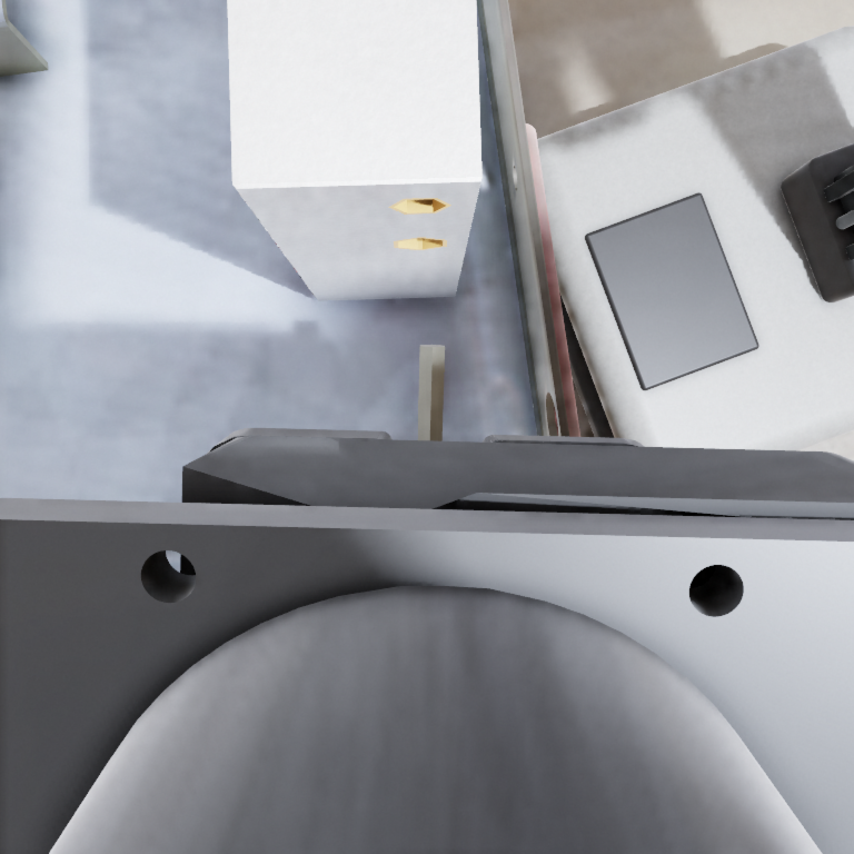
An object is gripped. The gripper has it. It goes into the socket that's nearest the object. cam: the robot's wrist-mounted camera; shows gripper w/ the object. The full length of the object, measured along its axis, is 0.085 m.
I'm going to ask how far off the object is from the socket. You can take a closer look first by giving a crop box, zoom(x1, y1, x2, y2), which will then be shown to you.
zoom(270, 190, 540, 460)
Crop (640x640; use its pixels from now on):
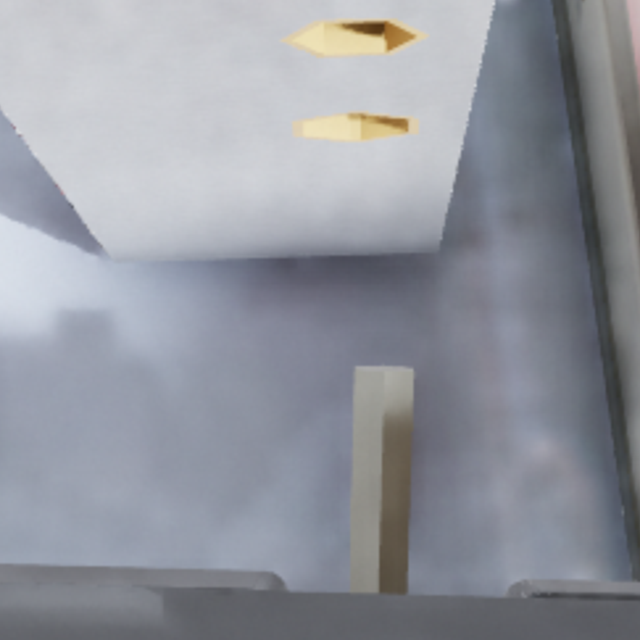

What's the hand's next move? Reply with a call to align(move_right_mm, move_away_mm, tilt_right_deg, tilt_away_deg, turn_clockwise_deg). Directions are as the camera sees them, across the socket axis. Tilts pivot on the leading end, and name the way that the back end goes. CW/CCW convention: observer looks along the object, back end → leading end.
align(-1.7, -1.7, 4, -12, 0)

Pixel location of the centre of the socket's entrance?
(355, 127)

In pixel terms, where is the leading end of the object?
(384, 368)

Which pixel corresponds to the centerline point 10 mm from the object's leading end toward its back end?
(379, 493)

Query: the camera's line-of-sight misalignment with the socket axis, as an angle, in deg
76

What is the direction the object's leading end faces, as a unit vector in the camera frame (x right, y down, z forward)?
[0.04, -0.98, -0.19]

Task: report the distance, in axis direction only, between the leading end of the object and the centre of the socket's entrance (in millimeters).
18.8

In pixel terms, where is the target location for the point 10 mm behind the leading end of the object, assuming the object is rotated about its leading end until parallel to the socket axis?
(388, 494)

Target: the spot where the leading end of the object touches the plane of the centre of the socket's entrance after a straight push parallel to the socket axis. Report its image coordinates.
(376, 132)
